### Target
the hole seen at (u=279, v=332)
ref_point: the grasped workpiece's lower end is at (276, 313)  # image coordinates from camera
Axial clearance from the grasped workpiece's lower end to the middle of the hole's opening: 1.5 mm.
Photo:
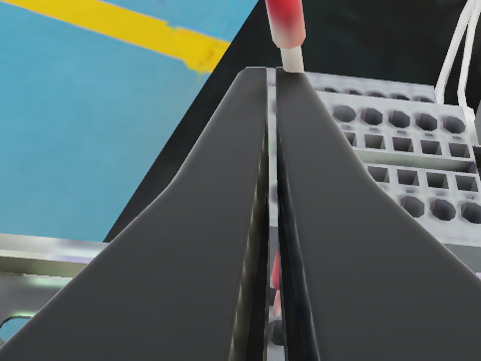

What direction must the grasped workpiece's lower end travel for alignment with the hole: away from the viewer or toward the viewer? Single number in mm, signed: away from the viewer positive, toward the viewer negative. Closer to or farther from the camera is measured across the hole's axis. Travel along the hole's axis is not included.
-2

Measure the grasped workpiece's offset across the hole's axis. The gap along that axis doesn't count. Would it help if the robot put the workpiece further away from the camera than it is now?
No

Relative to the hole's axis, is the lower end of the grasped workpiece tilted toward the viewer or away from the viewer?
Away

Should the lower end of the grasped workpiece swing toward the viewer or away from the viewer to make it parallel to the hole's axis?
Toward

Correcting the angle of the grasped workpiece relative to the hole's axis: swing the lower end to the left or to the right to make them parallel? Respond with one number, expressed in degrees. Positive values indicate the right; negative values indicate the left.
-8

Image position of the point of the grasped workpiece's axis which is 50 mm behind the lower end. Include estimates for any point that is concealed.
(266, 82)

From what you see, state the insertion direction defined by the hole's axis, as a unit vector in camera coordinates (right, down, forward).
[-0.11, 0.83, 0.55]

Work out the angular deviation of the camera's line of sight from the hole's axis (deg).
36°

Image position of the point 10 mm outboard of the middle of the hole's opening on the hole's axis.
(287, 291)

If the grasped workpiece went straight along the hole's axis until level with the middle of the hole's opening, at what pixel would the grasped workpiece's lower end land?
(275, 319)
